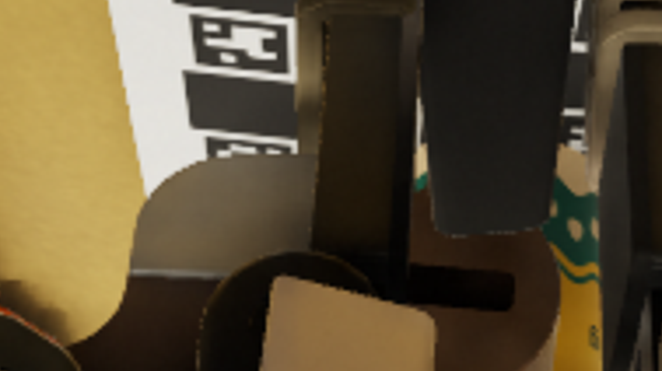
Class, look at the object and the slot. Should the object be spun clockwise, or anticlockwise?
clockwise
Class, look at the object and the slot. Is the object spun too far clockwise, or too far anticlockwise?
anticlockwise
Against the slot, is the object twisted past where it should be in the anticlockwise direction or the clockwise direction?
anticlockwise
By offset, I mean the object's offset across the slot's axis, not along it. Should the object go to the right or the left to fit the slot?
It should go to the left.
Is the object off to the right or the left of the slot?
It's off to the right.
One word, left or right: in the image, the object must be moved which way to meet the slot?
left
